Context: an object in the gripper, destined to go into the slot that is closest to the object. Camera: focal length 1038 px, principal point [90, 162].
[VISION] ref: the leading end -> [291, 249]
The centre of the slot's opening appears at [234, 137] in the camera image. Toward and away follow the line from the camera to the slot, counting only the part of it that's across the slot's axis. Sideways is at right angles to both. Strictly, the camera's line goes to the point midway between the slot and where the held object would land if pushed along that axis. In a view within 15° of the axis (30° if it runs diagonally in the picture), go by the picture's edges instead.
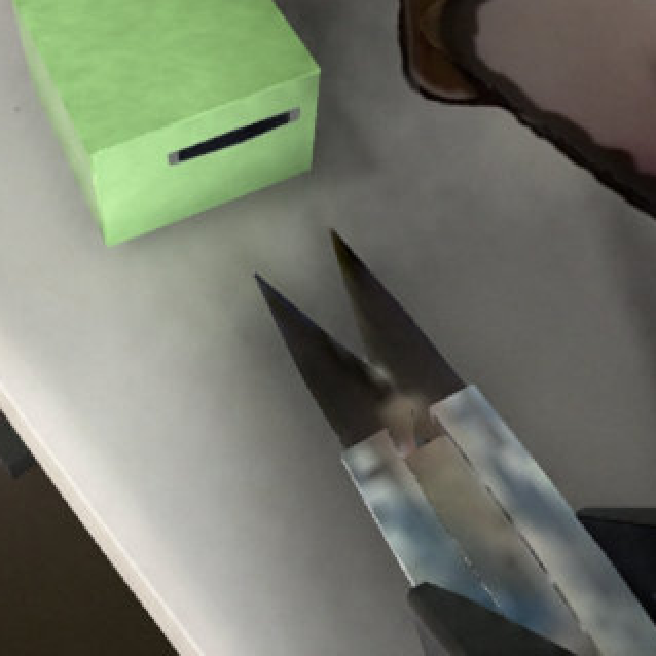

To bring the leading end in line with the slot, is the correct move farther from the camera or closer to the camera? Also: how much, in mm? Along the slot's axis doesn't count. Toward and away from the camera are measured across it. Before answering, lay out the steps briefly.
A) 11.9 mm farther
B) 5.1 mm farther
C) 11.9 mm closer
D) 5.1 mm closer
Leading end at [291, 249], slot at [234, 137]
Gap along the axis ≈ 24.5 mm
Pushed straight in, it lands at [234, 153]
Its miss has a component of 13.9 px farther from the camera
Scale that way ≈ 2.74 px/mm
Offset = 13.9 / 2.74 = 5.1 mm
So: D

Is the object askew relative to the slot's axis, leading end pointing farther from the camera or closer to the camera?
Farther

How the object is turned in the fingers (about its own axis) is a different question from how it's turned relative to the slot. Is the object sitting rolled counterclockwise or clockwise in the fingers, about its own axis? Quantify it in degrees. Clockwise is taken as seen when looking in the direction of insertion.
13° counterclockwise
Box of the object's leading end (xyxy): [250, 225, 331, 273]
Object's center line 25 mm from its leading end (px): [360, 351]
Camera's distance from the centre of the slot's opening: 20.5 cm
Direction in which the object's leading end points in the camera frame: [-0.33, -0.63, 0.70]
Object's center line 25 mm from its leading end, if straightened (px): [358, 363]
